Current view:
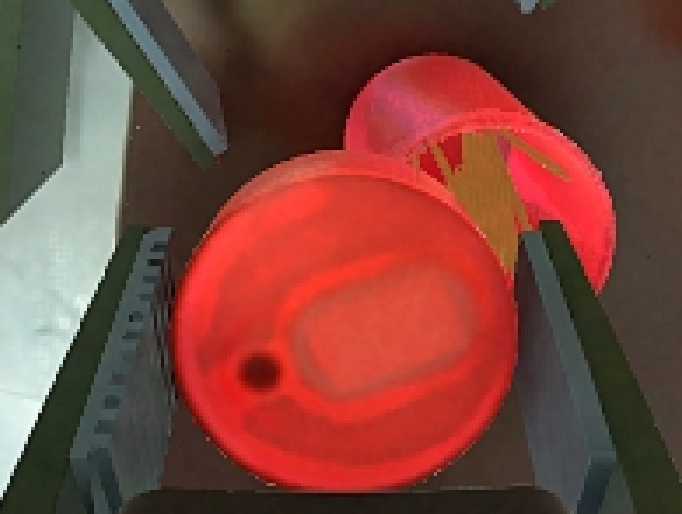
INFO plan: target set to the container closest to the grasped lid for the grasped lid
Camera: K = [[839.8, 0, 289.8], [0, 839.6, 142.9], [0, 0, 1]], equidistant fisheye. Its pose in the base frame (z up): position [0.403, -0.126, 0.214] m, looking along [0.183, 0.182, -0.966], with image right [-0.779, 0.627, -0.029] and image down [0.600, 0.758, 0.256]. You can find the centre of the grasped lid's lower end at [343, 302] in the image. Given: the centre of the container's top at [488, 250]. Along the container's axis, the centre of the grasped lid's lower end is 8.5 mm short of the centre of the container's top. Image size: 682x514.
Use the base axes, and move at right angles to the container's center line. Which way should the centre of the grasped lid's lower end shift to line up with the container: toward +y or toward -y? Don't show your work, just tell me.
+y
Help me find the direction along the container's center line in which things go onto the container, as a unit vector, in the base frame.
[0.00, 0.00, -1.00]
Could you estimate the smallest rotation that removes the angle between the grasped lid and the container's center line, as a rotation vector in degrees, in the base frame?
[-8, 4, 0]
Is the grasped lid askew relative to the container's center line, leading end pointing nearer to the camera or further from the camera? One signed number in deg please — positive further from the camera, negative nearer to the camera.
9
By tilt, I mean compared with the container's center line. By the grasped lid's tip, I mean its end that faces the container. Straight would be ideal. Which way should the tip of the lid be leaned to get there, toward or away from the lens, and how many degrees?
Toward the lens, 9°
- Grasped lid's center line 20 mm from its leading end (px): [343, 342]
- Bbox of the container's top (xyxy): [354, 119, 615, 367]
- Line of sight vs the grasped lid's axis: 17°
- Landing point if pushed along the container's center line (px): [342, 281]
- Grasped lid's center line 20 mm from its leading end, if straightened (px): [347, 361]
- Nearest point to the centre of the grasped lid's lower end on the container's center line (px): [498, 269]
